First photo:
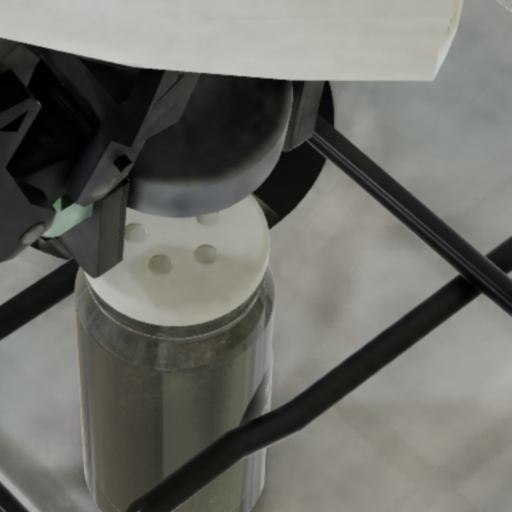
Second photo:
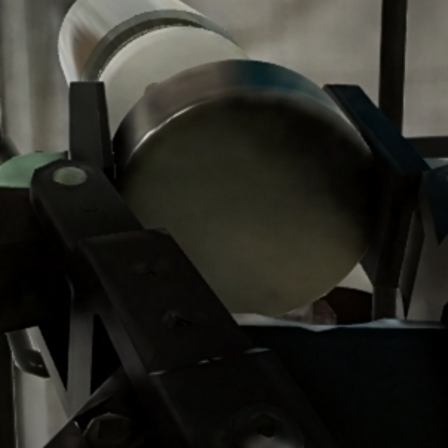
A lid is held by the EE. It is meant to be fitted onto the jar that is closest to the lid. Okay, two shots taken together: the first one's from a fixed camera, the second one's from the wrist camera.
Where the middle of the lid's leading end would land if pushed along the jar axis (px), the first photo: (175, 232)
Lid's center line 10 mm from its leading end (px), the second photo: (240, 201)
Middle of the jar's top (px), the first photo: (174, 234)
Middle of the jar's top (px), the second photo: (183, 118)
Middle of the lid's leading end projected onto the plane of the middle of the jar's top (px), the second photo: (185, 117)

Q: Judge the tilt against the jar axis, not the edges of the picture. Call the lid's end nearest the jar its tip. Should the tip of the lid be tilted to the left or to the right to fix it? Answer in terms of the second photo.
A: The tip should be tilted to the left.
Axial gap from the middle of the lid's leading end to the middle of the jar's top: 36.5 mm

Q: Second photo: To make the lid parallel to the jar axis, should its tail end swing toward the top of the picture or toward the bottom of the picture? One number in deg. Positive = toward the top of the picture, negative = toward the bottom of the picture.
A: +10

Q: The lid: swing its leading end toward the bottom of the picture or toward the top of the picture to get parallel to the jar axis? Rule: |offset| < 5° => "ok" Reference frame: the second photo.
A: Down
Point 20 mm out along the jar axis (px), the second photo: (204, 145)
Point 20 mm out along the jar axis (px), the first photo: (174, 174)
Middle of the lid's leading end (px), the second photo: (228, 172)
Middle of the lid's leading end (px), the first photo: (174, 121)

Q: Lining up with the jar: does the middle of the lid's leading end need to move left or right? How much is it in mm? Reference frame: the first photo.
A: 0.2 mm left

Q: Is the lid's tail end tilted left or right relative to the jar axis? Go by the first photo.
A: Right

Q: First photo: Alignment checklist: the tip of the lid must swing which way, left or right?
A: right
